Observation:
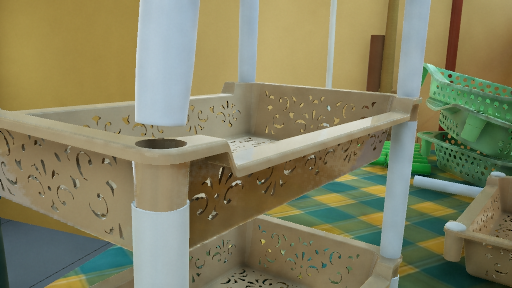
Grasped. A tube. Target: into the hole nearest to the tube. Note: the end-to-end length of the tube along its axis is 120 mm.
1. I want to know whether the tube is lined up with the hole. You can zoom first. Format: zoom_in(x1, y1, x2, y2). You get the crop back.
zoom_in(10, 0, 220, 210)
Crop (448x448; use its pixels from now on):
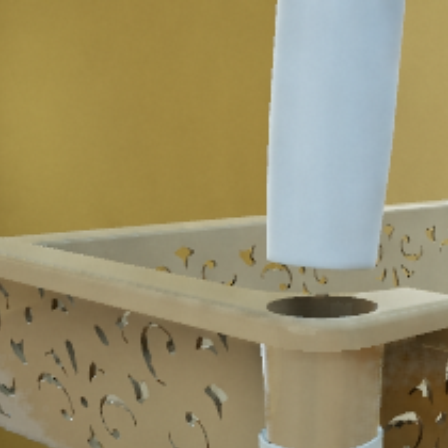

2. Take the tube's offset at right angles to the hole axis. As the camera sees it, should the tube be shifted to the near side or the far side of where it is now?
the far side

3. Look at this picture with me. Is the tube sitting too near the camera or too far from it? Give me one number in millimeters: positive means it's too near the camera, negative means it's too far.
+4.1 mm

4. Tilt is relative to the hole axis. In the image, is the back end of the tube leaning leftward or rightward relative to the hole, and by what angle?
Rightward, 5°

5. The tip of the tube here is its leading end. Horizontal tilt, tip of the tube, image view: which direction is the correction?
Right

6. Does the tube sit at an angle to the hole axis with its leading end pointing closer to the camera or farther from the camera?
closer

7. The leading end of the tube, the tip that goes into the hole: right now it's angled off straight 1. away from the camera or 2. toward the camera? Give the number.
2

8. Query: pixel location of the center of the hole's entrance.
(323, 306)

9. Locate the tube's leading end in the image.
(321, 264)

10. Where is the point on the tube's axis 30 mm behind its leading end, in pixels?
(338, 48)

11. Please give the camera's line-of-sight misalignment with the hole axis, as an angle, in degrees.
78 degrees

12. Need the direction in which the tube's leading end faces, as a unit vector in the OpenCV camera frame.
[-0.10, 0.99, 0.10]

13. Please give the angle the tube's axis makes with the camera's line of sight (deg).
86 degrees

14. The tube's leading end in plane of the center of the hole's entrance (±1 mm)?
no

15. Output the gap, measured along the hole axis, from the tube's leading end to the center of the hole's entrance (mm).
7.0 mm

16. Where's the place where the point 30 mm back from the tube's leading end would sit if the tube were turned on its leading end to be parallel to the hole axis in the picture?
(318, 44)

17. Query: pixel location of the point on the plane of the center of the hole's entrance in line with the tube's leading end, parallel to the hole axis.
(321, 312)
